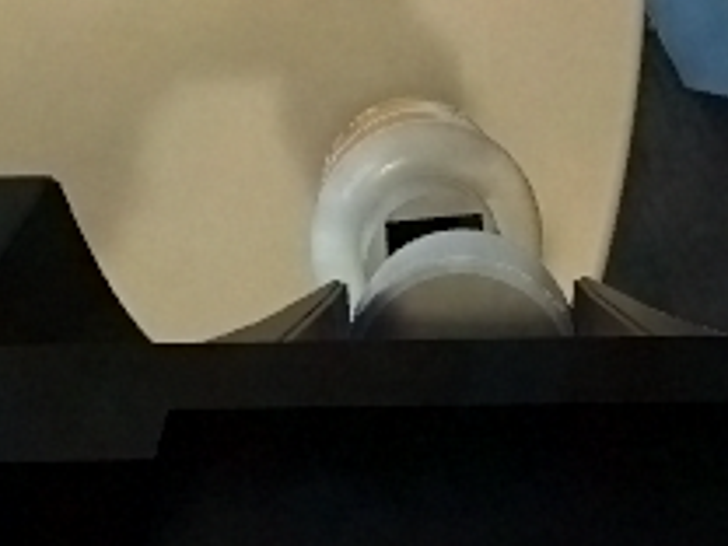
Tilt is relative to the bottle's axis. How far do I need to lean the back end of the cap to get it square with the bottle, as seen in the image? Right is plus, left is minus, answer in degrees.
9°
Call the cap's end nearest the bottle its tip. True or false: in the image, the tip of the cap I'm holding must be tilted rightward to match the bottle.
False
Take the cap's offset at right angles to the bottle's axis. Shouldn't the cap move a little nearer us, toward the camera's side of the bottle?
Yes
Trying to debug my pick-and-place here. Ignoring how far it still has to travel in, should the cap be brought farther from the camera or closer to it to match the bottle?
Closer
